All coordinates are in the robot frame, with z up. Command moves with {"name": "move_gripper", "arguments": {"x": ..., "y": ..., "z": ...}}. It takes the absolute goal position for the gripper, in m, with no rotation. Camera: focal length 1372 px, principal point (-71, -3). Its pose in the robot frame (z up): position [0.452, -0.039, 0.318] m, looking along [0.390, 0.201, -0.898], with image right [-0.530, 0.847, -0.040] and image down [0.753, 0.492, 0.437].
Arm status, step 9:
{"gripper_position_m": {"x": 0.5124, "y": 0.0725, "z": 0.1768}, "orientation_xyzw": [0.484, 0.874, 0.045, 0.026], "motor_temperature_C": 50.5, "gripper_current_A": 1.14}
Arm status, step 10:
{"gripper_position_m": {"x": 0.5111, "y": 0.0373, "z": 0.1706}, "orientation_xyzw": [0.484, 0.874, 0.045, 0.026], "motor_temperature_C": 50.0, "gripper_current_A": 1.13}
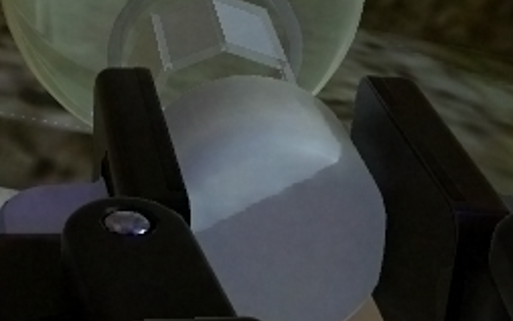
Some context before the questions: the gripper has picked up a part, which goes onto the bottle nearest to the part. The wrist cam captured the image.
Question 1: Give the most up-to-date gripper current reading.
1.13 A

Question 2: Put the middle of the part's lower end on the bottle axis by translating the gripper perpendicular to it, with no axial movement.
{"name": "move_gripper", "arguments": {"x": 0.5103, "y": 0.0359, "z": 0.1706}}

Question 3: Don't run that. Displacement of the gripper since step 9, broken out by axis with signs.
{"x": -0.0013, "y": -0.0352, "z": -0.0062}

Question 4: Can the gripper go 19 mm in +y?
{"name": "move_gripper", "arguments": {"x": 0.5111, "y": 0.0563, "z": 0.1706}}
